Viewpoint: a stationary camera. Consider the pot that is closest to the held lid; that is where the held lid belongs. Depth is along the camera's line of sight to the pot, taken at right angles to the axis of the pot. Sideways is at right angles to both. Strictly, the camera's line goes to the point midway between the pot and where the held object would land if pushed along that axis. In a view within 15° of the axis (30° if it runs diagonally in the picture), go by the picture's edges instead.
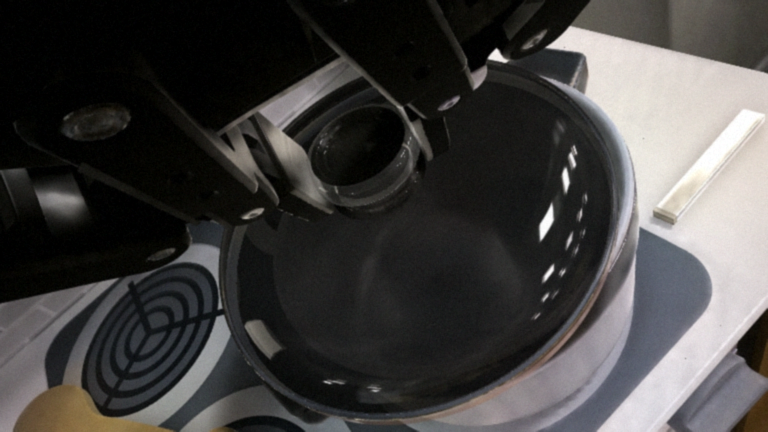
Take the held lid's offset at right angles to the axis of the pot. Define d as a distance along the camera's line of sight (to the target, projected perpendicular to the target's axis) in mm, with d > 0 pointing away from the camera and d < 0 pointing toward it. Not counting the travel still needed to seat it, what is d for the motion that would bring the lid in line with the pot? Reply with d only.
9.9
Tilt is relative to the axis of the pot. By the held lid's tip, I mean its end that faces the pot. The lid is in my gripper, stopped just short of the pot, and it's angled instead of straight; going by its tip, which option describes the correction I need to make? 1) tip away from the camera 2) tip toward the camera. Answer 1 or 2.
2
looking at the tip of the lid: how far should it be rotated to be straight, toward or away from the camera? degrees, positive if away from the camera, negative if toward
-4.4°
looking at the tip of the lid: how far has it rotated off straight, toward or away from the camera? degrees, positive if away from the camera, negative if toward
+4.4°
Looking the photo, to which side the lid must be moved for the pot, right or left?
Right
